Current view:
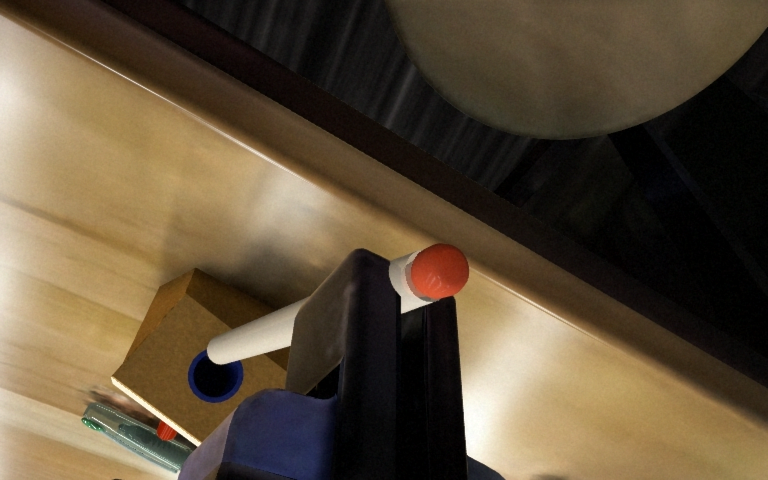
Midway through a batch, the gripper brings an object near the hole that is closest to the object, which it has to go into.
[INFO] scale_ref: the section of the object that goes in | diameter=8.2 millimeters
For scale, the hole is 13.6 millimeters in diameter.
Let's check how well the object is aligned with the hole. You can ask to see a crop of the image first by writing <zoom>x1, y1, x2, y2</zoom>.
<zoom>140, 290, 300, 450</zoom>
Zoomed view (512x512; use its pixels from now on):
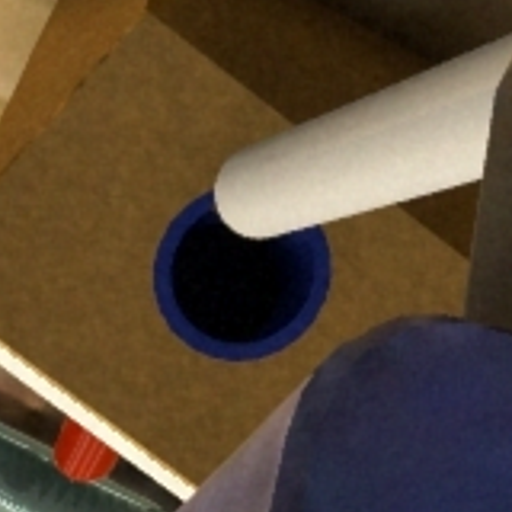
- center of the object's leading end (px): x=214, y=207
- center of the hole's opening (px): x=243, y=271
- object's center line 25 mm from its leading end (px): x=291, y=180
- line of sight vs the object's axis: 15.2°
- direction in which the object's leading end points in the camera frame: [-0.50, 0.25, 0.83]
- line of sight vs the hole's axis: 8.3°

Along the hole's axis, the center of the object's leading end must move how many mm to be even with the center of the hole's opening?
Can't tell exactly from nearly end-on: about 0 to 9 mm. A side view would settle it.
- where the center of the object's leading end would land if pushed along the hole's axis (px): x=210, y=211
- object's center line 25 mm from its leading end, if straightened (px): x=249, y=175
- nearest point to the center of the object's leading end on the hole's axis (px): x=248, y=268

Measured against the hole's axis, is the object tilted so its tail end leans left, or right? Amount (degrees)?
right, 8.1°

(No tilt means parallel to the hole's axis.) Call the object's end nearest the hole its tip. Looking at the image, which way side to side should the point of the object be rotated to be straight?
Right

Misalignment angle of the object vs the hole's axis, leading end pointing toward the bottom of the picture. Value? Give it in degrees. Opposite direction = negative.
-0.4

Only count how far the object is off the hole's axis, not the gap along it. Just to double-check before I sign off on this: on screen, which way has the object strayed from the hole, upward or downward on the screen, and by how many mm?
Upward, 5.6 mm

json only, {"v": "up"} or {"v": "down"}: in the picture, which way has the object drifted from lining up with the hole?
{"v": "up"}
